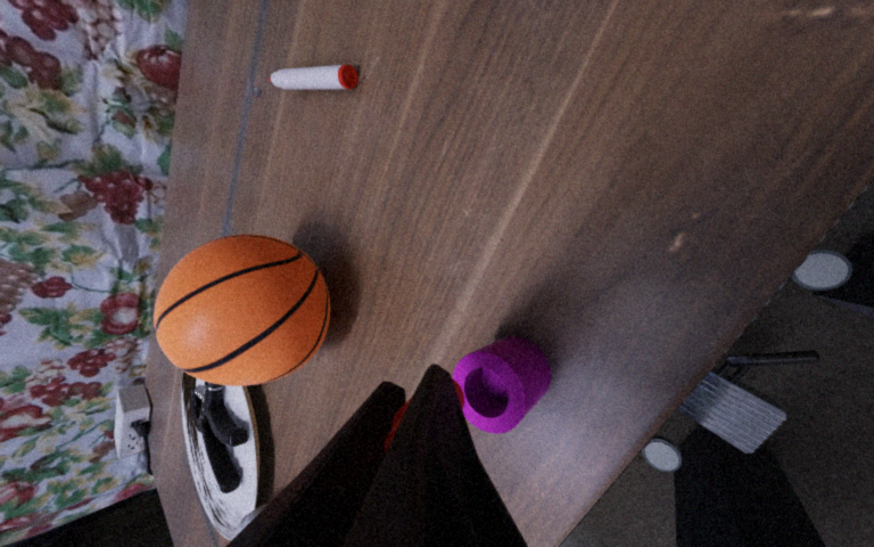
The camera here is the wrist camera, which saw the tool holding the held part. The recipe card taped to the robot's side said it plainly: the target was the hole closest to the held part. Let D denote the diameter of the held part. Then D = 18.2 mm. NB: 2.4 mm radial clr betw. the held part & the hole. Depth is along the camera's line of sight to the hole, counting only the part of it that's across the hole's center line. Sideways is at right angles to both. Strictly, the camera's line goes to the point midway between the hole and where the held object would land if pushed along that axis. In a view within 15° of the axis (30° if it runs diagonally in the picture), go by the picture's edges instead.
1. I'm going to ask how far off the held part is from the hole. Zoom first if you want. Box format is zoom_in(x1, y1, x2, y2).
zoom_in(370, 300, 530, 460)
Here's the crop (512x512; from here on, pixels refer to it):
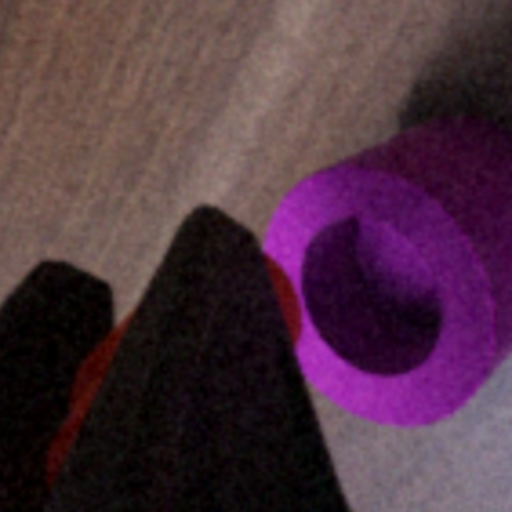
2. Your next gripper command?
Swing the held part's tail end 11° up in the image and 15° away from the camera, pivoting on its leading end. Shift the held part 7.9 mm down in the image. Then slide it straight in.
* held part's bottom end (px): [233, 310]
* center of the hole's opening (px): [367, 295]
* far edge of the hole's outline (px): [315, 329]
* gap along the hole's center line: 25.8 mm
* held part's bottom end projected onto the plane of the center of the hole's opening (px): [333, 249]
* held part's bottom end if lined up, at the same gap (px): [270, 365]
